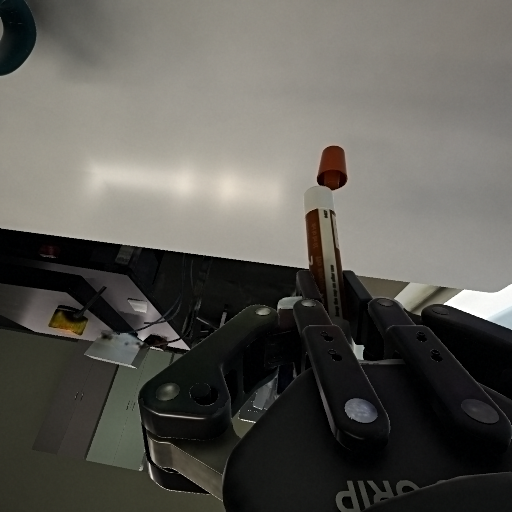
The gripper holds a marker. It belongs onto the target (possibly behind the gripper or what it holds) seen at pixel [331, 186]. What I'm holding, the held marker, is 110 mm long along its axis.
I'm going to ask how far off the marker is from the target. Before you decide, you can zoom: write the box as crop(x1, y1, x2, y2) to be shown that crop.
crop(260, 150, 360, 250)
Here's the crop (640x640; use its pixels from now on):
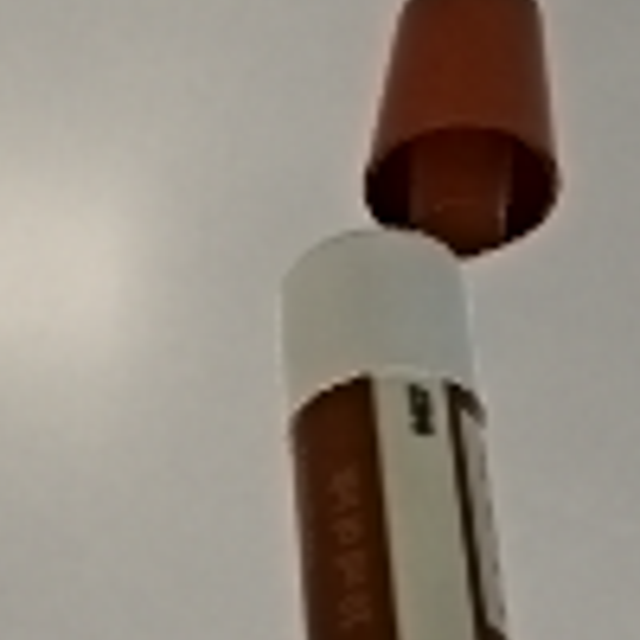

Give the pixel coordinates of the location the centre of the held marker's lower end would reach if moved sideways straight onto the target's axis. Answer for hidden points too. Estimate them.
(453, 312)

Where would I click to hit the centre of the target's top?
(457, 232)

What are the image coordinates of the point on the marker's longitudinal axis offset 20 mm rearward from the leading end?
(387, 460)

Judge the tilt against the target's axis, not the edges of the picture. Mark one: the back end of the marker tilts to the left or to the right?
right

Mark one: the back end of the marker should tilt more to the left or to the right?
left

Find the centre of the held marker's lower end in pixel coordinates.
(369, 287)

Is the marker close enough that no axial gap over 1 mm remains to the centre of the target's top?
no

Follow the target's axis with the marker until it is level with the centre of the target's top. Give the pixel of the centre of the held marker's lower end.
(376, 208)

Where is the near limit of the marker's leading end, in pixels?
(372, 222)

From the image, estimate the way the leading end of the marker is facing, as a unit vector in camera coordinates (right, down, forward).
[0.02, -0.87, 0.50]

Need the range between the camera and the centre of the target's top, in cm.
20.7 cm

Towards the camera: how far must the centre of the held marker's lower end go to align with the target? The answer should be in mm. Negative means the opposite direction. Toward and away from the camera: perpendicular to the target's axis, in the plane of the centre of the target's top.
-3

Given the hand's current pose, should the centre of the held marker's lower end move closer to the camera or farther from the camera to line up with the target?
farther

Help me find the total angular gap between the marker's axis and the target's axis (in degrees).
8
